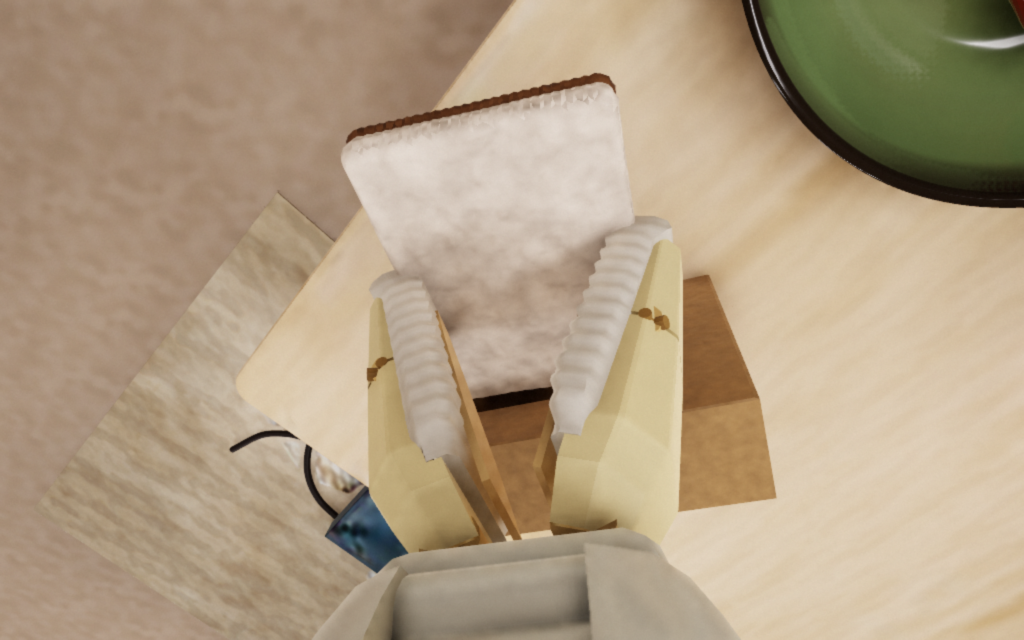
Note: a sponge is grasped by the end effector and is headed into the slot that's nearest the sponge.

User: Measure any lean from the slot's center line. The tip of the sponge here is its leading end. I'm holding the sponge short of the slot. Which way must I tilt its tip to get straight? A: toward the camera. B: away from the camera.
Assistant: A

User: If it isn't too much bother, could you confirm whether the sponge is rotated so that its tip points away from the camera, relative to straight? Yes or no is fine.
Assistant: Yes

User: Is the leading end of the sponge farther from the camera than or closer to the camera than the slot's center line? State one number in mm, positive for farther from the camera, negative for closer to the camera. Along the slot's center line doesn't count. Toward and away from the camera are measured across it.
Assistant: 0

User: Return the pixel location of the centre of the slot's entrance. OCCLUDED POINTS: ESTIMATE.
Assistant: (558, 385)

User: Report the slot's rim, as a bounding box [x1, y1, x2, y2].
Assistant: [459, 354, 661, 416]

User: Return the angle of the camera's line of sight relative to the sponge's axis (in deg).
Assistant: 41

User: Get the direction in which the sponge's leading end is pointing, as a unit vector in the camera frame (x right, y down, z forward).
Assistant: [0.24, 0.68, 0.69]

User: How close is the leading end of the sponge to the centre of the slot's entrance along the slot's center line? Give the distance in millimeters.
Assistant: 4 mm

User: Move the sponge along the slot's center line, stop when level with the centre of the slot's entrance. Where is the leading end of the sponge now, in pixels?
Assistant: (557, 385)

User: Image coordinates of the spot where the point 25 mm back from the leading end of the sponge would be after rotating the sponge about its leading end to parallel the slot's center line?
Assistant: (535, 315)
